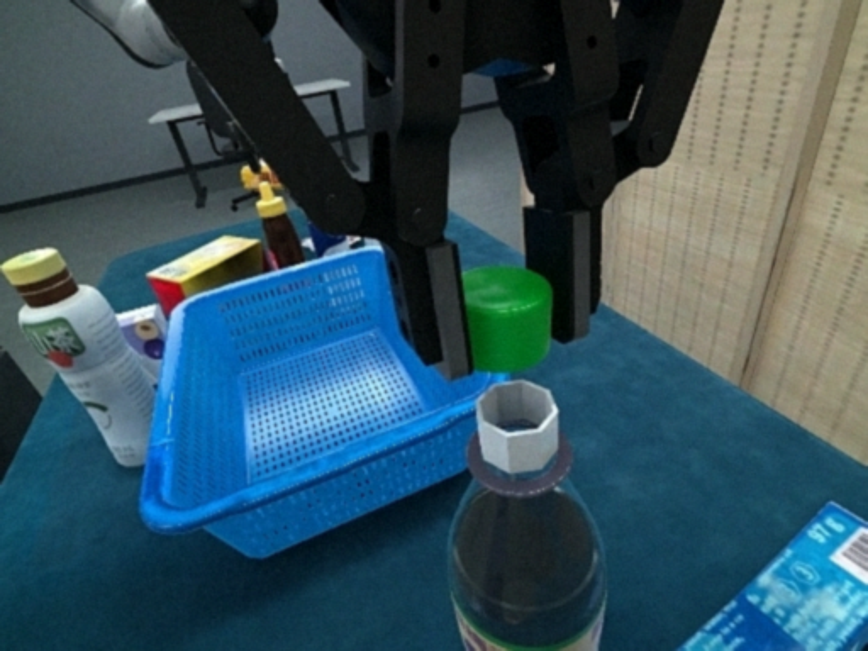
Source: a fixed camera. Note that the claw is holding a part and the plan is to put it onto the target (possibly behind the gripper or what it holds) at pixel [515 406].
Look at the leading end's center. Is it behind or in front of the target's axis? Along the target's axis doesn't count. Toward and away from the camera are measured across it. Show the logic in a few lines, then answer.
Leading end at (497, 342), target at (515, 406)
Gap along the axis ≈ 17.5 mm
Pushed straight on, it lands at (501, 386)
Its miss has a component of 19.8 px away from the viewer
Scale that way ≈ 2.16 px/mm
Offset = 19.8 / 2.16 = 9.2 mm
=> Behind
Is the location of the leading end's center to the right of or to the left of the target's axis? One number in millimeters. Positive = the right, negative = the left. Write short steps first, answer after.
Leading end at (497, 342), target at (515, 406)
Gap along the axis ≈ 17.5 mm
Pushed straight on, it lands at (501, 386)
Its miss has a component of 13.0 px to the left
Scale that way ≈ 3.23 px/mm
Offset = 13.0 / 3.23 = 4.0 mm
=> -4.0
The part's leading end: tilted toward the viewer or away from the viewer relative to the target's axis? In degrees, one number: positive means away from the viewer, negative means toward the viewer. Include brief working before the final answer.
If it were straight, the part would be seen about 55° from end-on
It's seen about 57° from end-on
Its upper end leans 57 - 55 = 2° away from the viewer, so its leading end points toward the viewer
=> -2
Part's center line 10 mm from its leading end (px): (497, 313)
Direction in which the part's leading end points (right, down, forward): [0.08, 0.86, 0.51]
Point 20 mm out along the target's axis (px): (512, 353)
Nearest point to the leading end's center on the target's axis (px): (512, 360)
